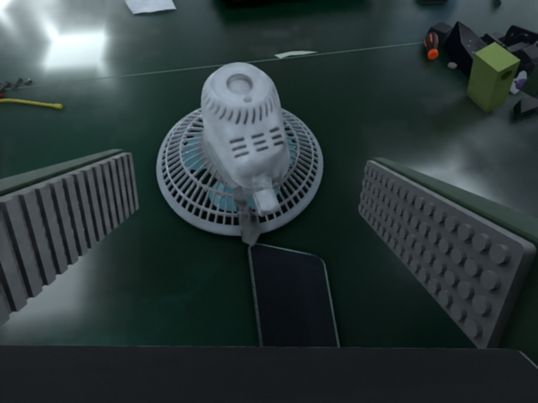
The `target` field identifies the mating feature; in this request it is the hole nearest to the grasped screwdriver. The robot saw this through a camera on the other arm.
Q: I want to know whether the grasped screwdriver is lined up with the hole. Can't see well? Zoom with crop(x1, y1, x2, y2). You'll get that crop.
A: crop(438, 30, 538, 130)
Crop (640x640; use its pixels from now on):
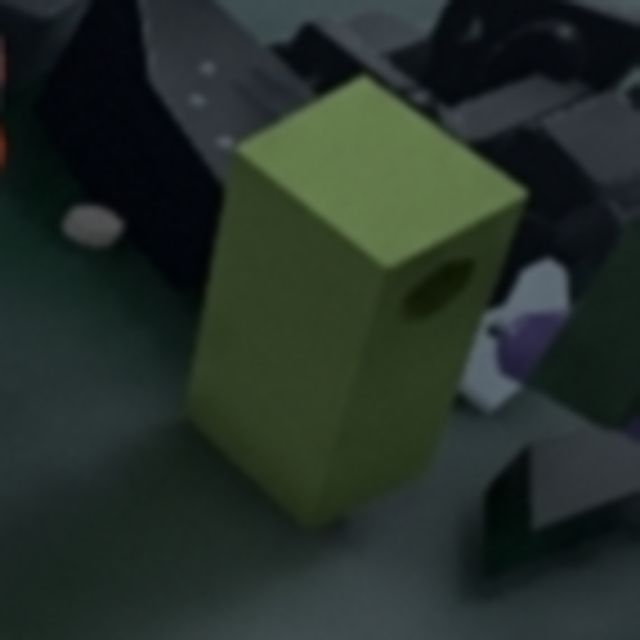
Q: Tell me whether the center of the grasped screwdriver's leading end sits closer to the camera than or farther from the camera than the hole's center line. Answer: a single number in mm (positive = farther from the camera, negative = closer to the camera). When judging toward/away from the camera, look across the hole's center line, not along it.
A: 7
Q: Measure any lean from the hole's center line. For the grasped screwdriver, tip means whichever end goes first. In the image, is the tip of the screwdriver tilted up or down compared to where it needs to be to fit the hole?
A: down
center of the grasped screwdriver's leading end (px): [516, 333]
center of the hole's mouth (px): [435, 291]
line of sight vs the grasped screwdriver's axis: 59 degrees
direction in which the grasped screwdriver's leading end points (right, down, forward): [-0.26, -0.71, 0.66]
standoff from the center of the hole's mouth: 18 mm
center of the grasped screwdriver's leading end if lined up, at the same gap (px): [491, 335]
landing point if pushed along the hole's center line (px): [460, 290]
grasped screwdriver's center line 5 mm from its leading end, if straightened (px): [532, 345]
